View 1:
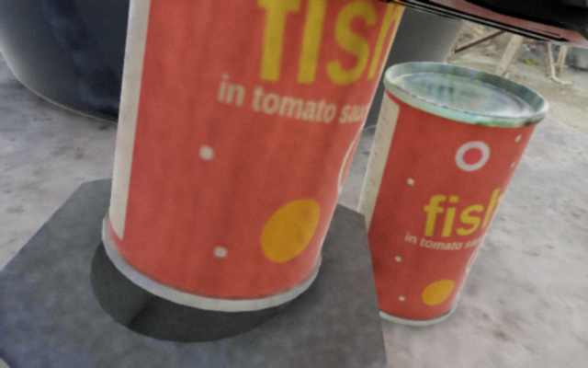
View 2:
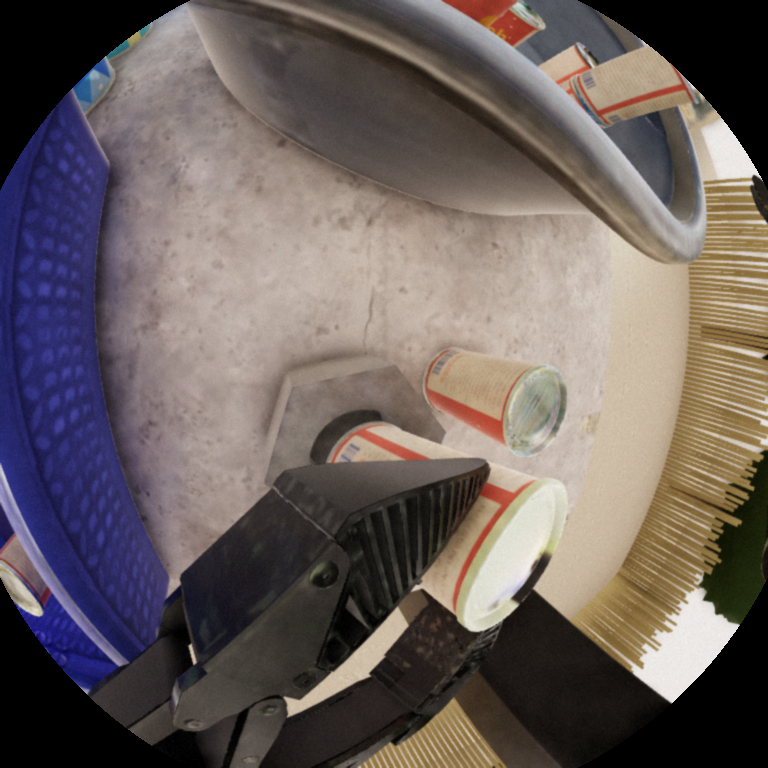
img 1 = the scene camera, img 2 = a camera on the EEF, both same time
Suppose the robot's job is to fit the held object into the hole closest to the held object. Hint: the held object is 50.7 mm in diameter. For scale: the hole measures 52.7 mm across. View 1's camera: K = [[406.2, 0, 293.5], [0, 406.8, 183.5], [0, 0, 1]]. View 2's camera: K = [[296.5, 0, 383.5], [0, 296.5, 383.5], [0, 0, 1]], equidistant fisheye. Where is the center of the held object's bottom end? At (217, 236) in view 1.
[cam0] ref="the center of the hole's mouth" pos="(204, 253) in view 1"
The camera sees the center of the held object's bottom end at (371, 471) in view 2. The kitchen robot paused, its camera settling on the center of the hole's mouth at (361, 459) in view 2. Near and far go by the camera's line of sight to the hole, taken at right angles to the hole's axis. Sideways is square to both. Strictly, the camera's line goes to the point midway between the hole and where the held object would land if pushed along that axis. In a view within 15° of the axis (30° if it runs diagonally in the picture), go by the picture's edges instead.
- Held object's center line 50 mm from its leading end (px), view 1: (266, 21)
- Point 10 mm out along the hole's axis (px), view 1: (203, 222)
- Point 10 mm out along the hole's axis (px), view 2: (367, 467)
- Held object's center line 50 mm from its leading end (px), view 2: (440, 514)
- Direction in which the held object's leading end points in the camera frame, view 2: [-0.53, -0.09, 0.84]
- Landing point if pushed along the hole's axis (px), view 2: (366, 464)
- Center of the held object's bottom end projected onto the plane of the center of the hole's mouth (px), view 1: (217, 260)

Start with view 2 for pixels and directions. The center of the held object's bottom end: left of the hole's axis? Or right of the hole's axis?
Right

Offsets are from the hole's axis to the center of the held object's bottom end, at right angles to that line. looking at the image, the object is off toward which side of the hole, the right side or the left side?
the right side

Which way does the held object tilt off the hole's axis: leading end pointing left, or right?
Left

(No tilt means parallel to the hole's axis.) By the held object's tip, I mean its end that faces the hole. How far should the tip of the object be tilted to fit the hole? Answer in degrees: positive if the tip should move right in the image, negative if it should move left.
+13°

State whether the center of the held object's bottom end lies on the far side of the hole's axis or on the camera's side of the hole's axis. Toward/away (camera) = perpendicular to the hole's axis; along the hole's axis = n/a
Far side

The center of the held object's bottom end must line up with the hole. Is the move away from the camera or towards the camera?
Towards

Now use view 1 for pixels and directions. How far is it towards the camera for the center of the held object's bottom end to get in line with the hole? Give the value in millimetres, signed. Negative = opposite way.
-3.0

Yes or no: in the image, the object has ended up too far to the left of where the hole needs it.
No

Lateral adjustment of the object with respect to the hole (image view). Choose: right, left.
Left
